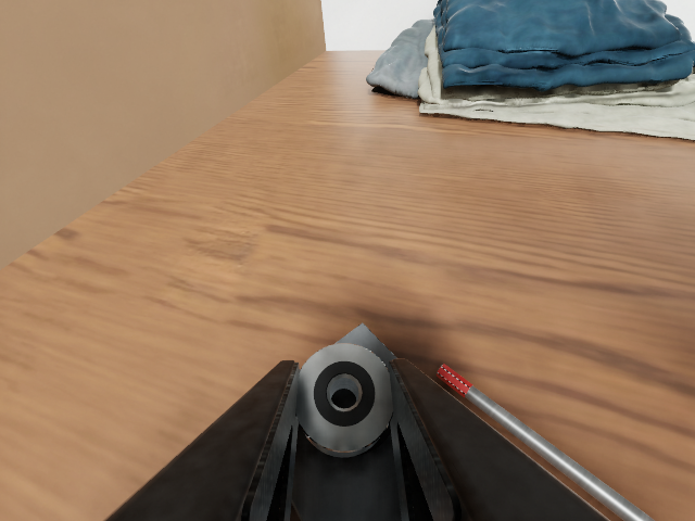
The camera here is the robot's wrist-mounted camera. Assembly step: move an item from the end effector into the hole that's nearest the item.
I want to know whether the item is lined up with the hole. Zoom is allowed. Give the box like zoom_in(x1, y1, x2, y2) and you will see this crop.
zoom_in(210, 300, 430, 520)
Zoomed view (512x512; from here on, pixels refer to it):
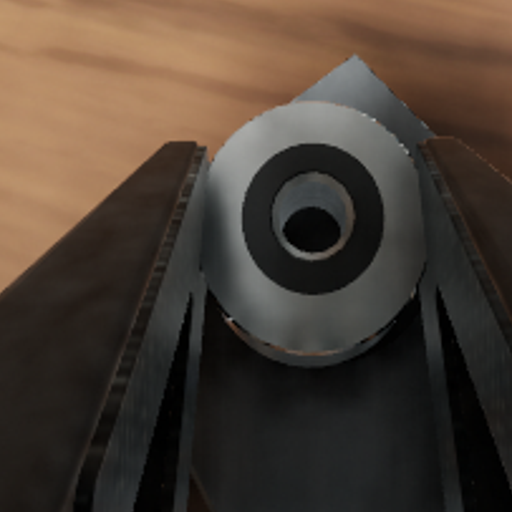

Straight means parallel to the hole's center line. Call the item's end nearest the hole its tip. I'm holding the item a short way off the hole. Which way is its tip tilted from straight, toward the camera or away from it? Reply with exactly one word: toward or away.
away

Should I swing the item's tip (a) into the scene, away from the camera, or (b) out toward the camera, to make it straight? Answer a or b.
b

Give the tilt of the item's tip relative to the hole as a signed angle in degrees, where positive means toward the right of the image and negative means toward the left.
-4°

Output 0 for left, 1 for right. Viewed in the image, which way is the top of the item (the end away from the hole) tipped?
1

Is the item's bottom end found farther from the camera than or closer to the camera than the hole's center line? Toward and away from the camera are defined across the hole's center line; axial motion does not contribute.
Closer
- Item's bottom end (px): (311, 240)
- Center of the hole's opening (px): (331, 240)
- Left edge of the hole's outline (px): (229, 267)
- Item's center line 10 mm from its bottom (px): (312, 222)
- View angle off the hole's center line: 18°
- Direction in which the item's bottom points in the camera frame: [-0.03, 0.62, 0.78]
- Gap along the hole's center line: 6.5 mm
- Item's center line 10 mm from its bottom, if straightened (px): (305, 215)
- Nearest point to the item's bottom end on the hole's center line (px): (329, 225)
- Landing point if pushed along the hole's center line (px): (315, 255)
